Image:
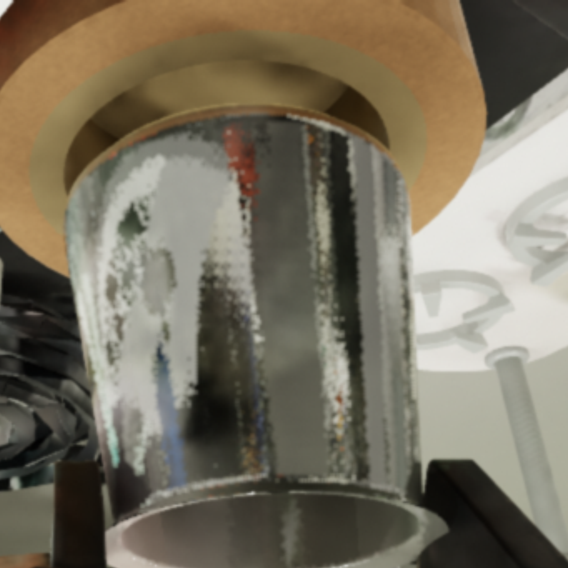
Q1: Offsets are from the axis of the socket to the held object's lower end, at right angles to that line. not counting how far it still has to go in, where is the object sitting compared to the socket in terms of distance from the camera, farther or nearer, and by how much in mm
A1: nearer, 7 mm
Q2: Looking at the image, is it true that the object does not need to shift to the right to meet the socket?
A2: Yes
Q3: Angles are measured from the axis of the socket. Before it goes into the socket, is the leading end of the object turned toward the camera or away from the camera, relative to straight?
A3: toward
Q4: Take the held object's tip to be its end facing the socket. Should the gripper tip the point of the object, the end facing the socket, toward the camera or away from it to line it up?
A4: Away from it
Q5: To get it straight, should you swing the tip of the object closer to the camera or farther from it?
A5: farther
